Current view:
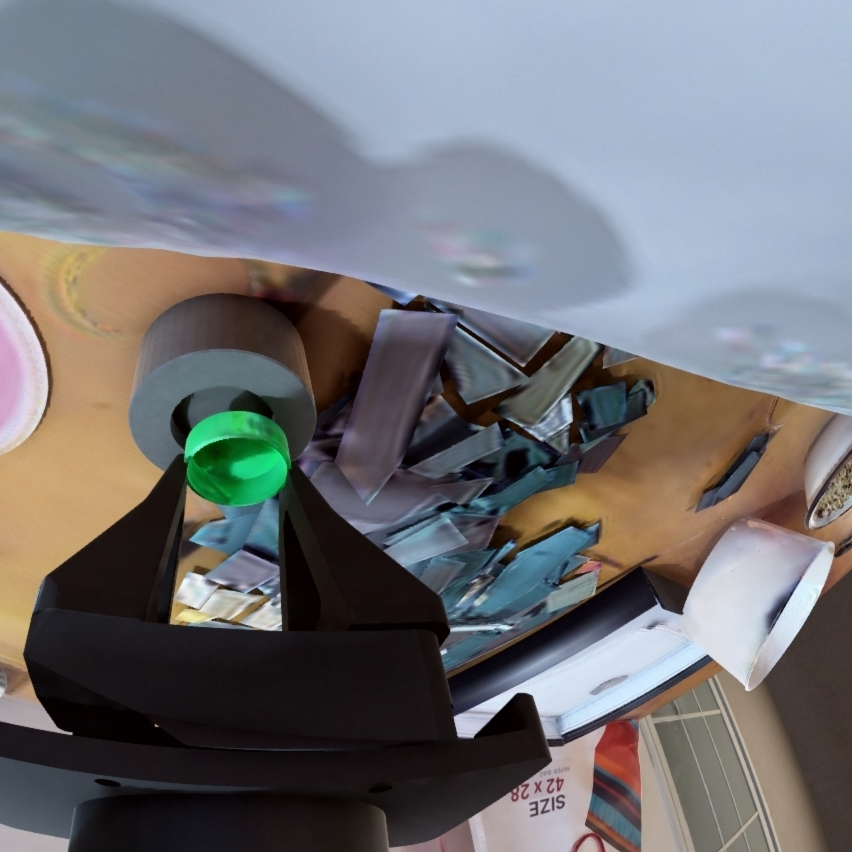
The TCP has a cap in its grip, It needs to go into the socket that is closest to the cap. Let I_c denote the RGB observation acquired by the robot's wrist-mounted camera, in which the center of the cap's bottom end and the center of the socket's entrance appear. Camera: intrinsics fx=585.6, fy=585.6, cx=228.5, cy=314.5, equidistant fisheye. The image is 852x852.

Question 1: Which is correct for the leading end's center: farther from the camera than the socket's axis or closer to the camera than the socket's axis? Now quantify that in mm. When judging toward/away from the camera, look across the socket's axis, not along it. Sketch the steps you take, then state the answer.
Leading end at (236, 445), socket at (222, 426)
Gap along the axis ≈ 6.8 mm
Pushed straight in, it lands at (236, 429)
Its miss has a component of 3.8 px farther from the camera
Scale that way ≈ 2.4 px/mm
Offset = 3.8 / 2.4 = 1.6 mm
Final answer: 1.6 mm farther
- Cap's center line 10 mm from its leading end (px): (237, 471)
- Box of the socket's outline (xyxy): [170, 386, 275, 461]
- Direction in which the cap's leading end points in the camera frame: [0.00, -0.53, 0.85]
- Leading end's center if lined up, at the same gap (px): (222, 442)
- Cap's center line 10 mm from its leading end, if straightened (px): (237, 471)
